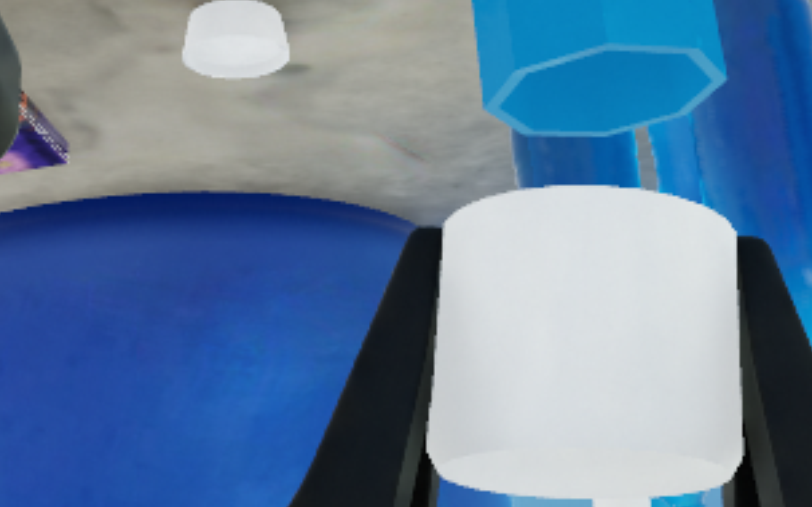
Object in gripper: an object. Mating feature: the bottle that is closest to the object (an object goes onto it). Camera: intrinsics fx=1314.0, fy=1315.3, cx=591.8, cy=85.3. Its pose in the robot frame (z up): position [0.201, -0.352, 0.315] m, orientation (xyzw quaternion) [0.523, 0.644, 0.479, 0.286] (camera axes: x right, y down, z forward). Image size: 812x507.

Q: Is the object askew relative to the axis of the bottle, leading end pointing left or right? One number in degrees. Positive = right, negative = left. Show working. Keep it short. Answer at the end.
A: Leading end at [588, 240]
20 mm back along its center line: [585, 433]
If it were straight, that would be at [615, 434]
The difference has a component of 29.3 px left
At about 10.15 px/mm, that's 29.3 / 10.15 = 2.9 mm
Its tail end leans asin(2.9 / 20) = 8° that way, so its leading end points right
Final answer: 8
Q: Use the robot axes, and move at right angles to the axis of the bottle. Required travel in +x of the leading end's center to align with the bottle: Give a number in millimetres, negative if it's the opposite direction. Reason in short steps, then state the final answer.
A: Move right ≈ 3.9 mm, along [-0.34, 0.94, 0.00]
Move away from the camera ≈ -6.5 mm, along [0.94, 0.34, 0.00]
x: 3.9 × -0.34 + -6.5 × 0.94 = -7.4 mm
Final answer: -7.4
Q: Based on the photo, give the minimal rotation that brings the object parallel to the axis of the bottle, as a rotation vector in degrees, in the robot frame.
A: [-9, 1, 0]
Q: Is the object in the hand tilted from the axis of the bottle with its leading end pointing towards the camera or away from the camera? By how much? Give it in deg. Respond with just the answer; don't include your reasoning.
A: Away, 4 degrees
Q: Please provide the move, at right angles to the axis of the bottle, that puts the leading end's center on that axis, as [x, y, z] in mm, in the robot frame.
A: [-7.4, 1.5, 0.0]
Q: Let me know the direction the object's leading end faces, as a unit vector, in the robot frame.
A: [0.02, 0.16, -0.99]
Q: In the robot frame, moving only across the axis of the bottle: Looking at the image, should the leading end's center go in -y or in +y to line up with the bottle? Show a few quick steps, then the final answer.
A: Move right ≈ 3.9 mm, along [-0.34, 0.94, 0.00]
Move away from the camera ≈ -6.5 mm, along [0.94, 0.34, 0.00]
y: 3.9 × 0.94 + -6.5 × 0.34 = 1.5 mm
Final answer: +y
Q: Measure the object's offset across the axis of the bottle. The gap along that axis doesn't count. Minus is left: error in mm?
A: -3.9 mm
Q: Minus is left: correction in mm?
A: 3.9 mm
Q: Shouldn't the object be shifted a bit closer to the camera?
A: Yes
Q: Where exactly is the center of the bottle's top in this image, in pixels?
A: [606, 94]
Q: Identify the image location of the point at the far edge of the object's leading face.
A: [595, 285]
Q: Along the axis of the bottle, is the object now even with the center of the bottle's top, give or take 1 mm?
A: No
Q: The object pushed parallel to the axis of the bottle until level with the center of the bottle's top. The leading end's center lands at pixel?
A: [572, 121]
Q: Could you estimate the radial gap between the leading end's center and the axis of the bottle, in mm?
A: 7.6 mm
